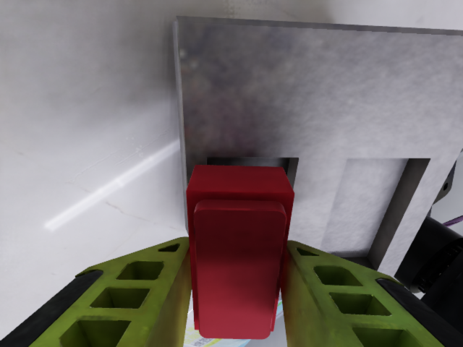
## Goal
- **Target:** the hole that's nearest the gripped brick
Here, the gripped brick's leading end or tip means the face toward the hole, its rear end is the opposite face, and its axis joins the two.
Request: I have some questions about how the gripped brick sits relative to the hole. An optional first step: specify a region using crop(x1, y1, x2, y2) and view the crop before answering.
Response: crop(160, 127, 380, 347)
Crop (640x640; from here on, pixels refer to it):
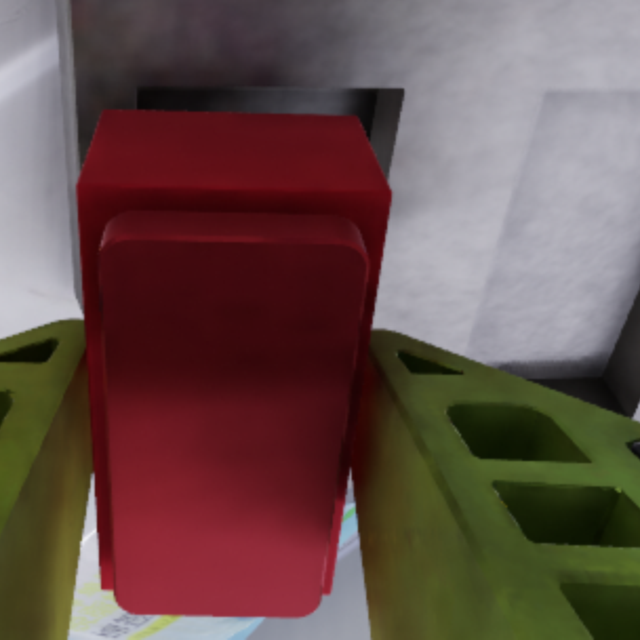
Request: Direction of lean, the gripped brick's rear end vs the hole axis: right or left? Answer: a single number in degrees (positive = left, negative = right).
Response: 3.6
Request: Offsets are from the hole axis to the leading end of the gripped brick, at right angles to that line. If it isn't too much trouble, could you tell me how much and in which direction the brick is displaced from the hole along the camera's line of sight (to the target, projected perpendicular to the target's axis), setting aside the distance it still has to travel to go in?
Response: 3.2 mm toward the camera
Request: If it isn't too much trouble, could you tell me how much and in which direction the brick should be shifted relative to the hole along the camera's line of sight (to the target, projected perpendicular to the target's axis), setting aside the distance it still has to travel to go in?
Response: 3.2 mm away from the camera
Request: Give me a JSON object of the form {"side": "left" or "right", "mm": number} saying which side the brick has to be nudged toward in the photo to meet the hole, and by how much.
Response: {"side": "right", "mm": 5.5}
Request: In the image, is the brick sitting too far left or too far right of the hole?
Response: Left
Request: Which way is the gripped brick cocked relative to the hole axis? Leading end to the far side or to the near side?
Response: far side
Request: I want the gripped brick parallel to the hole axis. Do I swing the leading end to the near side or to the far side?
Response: near side
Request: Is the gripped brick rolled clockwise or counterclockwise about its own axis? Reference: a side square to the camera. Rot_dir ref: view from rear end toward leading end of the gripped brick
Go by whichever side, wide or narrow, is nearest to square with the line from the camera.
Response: clockwise
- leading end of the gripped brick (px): (221,317)
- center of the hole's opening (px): (254,285)
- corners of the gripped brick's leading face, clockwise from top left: (101,108), (358,114), (313,477), (116,473)
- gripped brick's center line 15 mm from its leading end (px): (223,396)
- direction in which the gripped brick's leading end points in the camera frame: [0.00, -0.43, 0.90]
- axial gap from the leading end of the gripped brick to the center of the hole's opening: 9.1 mm
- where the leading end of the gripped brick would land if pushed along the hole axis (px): (216,275)
